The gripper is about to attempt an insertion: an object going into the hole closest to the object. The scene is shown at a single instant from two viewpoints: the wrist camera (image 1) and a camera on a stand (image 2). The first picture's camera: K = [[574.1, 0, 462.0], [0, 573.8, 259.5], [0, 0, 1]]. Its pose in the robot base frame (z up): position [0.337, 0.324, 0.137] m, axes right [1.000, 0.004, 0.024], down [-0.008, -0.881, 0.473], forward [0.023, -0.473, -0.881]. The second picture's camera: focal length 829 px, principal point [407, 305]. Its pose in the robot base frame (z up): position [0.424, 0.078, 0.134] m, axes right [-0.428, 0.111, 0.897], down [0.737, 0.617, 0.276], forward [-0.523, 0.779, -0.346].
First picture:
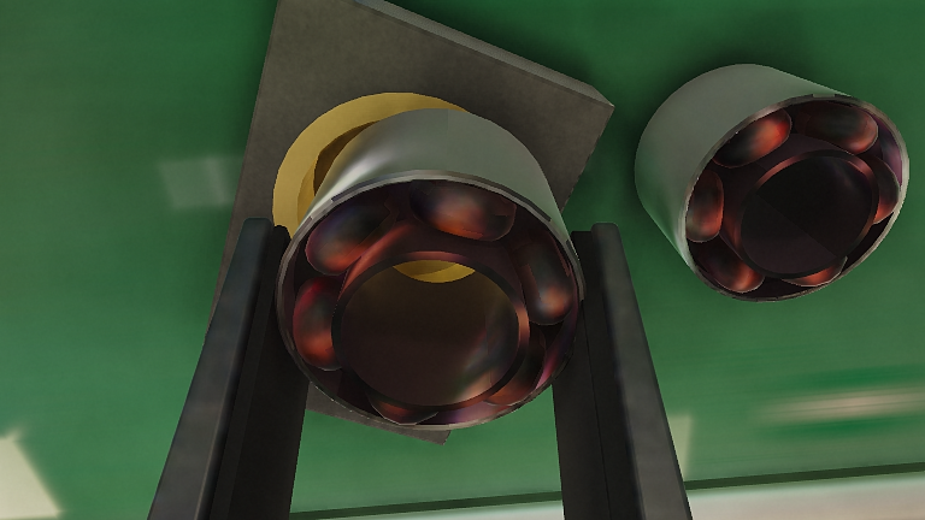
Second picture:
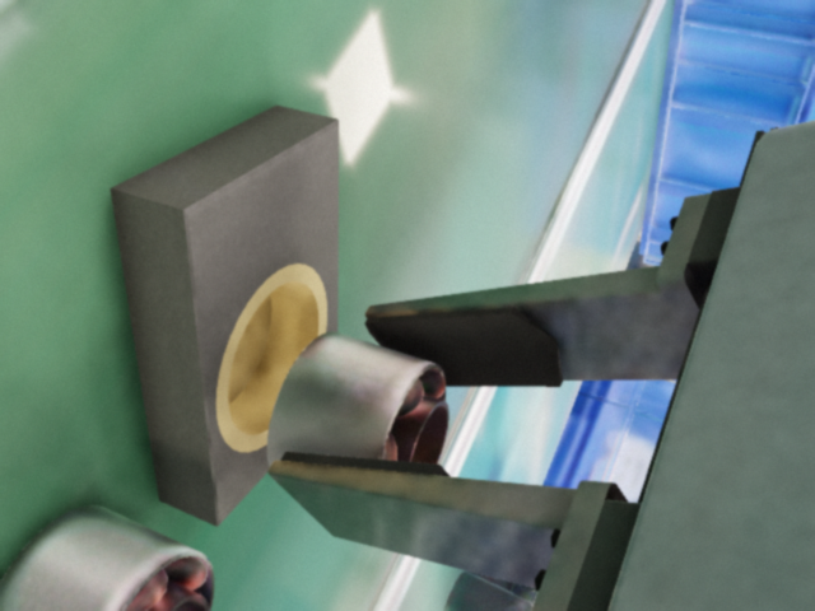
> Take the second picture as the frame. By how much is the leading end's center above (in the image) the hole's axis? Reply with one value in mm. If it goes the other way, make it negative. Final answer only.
-9.7
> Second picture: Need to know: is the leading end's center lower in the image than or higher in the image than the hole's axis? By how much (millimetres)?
9.7 mm lower
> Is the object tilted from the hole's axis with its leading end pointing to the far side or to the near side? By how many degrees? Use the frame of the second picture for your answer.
0°
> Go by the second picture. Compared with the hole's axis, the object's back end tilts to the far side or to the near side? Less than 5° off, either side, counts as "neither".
neither
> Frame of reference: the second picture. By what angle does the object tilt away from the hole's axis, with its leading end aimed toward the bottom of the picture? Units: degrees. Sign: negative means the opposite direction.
1
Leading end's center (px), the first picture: [436, 224]
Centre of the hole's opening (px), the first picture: [403, 223]
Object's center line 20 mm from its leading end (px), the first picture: [434, 276]
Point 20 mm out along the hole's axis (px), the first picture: [396, 266]
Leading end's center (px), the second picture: [310, 407]
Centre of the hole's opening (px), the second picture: [277, 358]
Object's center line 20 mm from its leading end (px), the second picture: [373, 429]
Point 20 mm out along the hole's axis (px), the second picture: [336, 379]
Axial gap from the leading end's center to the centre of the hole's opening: 14.4 mm
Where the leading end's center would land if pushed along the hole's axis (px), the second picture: [268, 391]
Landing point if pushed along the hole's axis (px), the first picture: [437, 196]
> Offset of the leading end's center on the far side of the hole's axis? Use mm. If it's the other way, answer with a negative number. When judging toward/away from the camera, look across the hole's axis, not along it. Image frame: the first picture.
-7.3
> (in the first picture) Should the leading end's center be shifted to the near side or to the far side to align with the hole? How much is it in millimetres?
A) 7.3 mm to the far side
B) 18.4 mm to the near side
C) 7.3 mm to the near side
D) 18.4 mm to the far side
A
